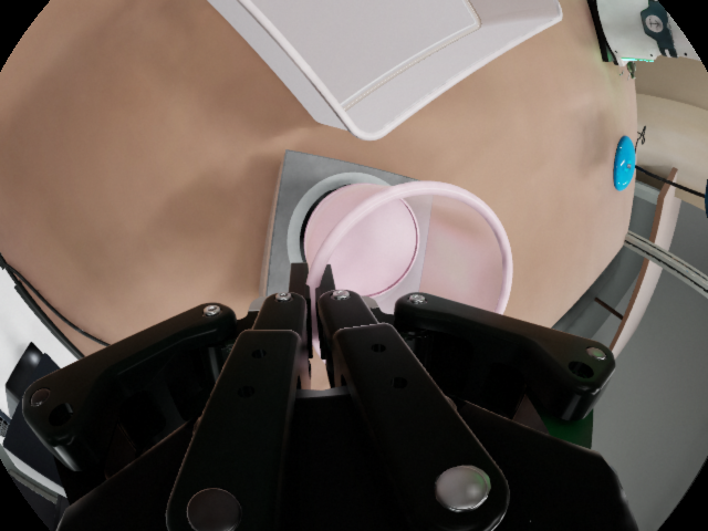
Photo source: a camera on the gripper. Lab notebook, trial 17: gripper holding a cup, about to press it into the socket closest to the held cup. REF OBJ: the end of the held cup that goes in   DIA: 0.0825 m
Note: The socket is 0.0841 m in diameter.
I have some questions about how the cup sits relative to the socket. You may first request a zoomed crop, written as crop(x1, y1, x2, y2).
crop(240, 130, 490, 380)
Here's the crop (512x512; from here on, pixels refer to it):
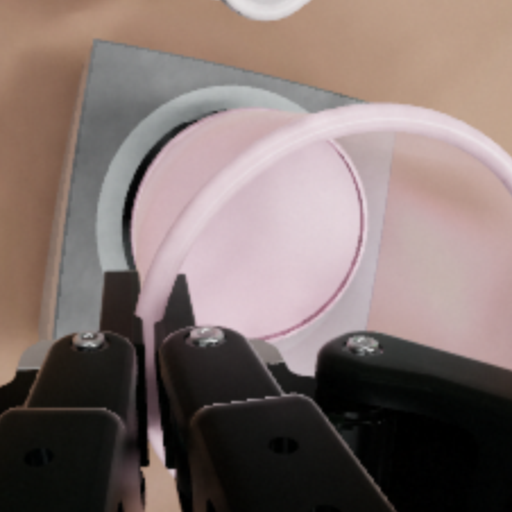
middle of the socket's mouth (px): (239, 227)
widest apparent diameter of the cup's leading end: 240 px
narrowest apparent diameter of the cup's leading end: 226 px
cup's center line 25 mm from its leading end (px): (273, 249)
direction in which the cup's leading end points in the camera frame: [-0.22, -0.31, 0.93]
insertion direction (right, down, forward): [-0.34, -0.14, 0.93]
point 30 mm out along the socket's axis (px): (273, 233)
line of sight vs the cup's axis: 20 deg
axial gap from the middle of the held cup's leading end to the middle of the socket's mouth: 0.011 m
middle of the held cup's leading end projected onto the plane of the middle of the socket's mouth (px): (241, 228)
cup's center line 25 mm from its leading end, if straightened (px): (283, 235)
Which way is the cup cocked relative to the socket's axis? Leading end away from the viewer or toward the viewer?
away
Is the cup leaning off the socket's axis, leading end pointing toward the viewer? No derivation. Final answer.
no
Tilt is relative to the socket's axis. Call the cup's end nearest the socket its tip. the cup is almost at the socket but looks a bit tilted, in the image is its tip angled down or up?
its tip is angled up.
